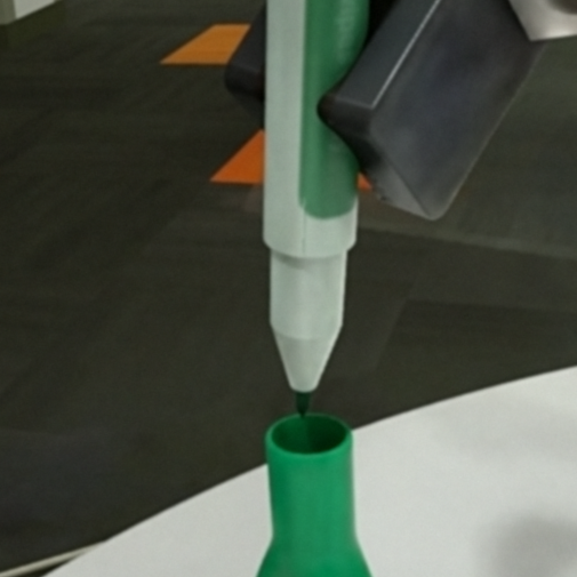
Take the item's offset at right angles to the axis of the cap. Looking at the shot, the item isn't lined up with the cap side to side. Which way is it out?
Left
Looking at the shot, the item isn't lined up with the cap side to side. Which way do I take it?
Right
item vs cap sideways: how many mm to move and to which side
0.7 mm, right
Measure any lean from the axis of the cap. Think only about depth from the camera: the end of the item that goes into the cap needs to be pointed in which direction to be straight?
Toward the camera
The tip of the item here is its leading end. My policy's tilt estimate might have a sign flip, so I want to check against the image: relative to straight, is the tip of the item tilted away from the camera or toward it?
The tip is tilted away from the camera.
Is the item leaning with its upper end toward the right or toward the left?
Its upper end is leaning toward the right.
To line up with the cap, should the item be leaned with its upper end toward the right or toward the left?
Its upper end should be leaned toward the left.
